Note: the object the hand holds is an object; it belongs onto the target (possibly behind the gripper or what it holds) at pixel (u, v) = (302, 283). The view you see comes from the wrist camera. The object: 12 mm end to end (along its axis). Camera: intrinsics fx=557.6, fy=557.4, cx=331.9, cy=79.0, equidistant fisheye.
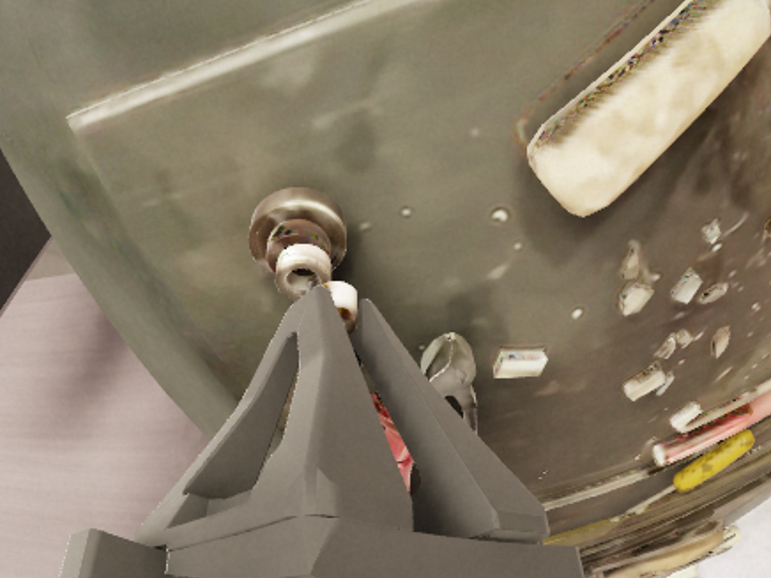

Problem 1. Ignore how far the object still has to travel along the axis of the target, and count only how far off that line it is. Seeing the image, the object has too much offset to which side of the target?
The right
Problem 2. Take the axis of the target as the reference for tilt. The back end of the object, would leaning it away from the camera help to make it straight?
No
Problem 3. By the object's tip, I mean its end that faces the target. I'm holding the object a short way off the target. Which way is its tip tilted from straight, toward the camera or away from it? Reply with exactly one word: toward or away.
toward
